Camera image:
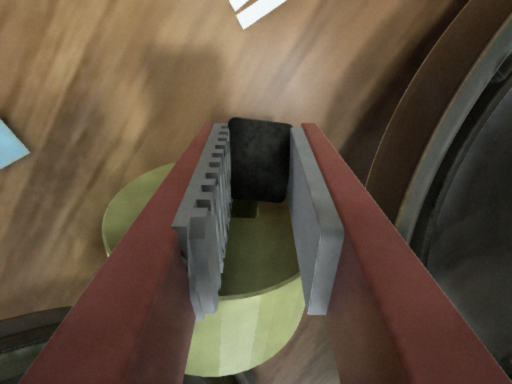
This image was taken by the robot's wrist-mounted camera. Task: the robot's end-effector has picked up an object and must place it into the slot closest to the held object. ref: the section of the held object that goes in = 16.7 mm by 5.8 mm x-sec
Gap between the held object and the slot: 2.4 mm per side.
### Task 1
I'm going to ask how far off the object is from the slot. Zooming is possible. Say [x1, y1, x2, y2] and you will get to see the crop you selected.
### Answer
[160, 40, 420, 300]
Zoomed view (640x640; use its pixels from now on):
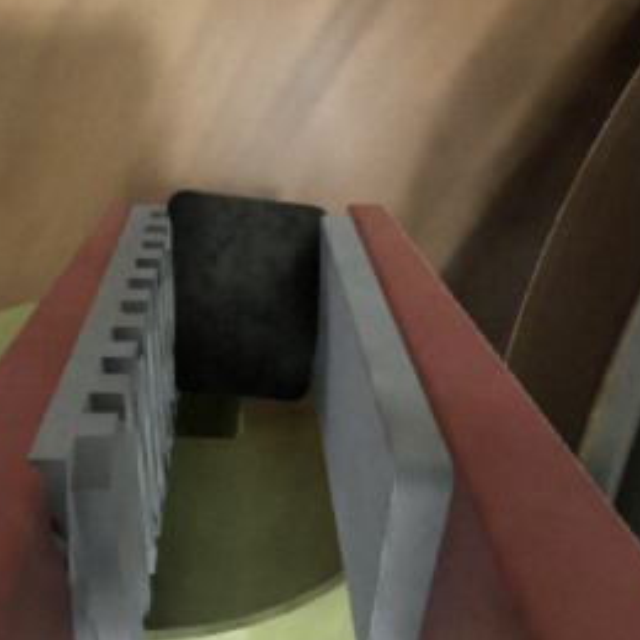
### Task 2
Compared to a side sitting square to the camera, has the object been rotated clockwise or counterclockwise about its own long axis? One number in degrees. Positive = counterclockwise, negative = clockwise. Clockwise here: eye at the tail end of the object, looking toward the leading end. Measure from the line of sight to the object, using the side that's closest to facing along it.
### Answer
2
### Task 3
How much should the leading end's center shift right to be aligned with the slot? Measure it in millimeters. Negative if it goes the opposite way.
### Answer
-9.5
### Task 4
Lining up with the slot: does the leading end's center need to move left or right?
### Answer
left
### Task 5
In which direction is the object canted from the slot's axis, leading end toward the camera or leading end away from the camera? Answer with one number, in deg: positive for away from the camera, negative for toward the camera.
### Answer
-19
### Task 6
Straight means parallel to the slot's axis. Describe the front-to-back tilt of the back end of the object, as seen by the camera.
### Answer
Leaning away from the camera
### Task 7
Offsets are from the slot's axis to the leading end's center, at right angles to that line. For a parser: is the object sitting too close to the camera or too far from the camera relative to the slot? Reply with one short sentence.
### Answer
It is too close to the camera.
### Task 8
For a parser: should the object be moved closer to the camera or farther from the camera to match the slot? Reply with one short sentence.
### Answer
It should be moved farther from the camera.
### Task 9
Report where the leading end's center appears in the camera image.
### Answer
(236, 396)
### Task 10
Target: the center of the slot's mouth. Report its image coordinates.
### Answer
(150, 406)
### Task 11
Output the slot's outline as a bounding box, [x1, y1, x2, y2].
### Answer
[55, 377, 243, 438]
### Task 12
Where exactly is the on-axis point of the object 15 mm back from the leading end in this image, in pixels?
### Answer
(248, 259)
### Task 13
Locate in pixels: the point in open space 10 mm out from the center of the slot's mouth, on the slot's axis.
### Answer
(153, 331)
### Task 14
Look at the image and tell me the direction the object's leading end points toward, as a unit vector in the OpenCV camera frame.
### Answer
[-0.08, 0.96, 0.25]
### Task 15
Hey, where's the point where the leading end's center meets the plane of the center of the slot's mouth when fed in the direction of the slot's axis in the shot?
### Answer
(233, 425)
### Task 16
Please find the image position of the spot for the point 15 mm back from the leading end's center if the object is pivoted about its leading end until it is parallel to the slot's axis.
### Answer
(250, 272)
